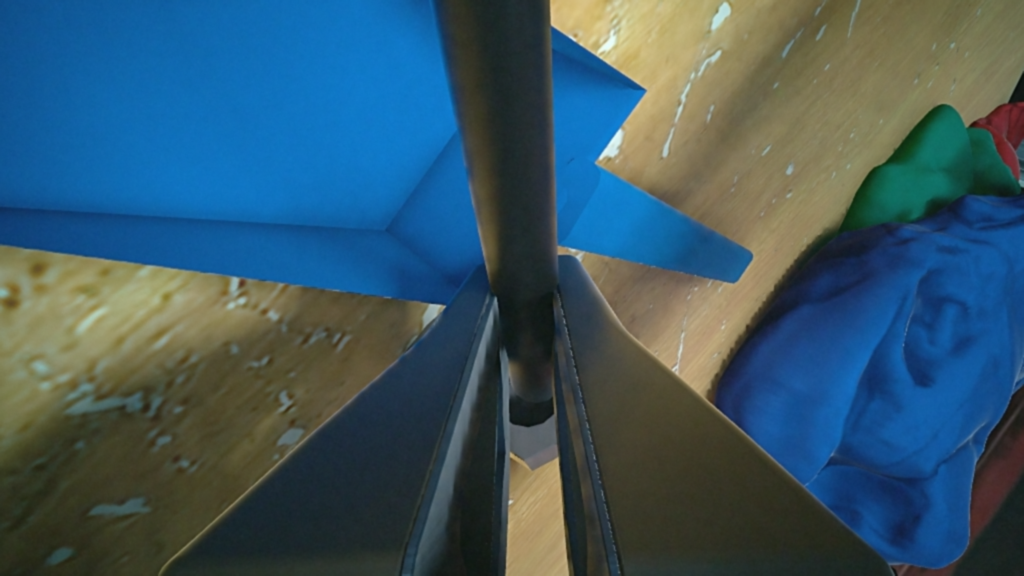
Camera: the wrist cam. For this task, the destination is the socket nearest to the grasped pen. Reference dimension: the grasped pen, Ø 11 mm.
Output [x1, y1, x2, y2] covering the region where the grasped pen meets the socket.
[450, 300, 610, 460]
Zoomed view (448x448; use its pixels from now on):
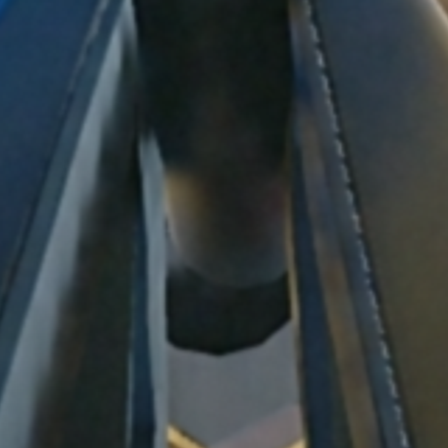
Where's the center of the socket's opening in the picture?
(216, 259)
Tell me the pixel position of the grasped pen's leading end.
(242, 224)
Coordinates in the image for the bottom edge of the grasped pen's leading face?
(242, 293)
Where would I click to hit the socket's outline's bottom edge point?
(217, 356)
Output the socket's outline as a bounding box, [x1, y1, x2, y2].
[123, 167, 311, 355]
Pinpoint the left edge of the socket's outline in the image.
(121, 261)
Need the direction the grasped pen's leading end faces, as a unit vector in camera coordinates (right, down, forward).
[0.08, 0.50, 0.86]
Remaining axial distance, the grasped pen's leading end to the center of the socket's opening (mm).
Unclear when looking along the axis: roughly 0 to 10 mm. A look from the side would settle it.
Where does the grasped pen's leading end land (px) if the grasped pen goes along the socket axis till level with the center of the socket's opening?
(244, 231)
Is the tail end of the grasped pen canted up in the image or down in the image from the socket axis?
up
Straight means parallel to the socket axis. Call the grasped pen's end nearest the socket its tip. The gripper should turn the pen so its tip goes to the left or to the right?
So the tip goes to the right.
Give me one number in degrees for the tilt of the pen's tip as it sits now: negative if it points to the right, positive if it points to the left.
+2°
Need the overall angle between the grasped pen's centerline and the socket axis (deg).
8
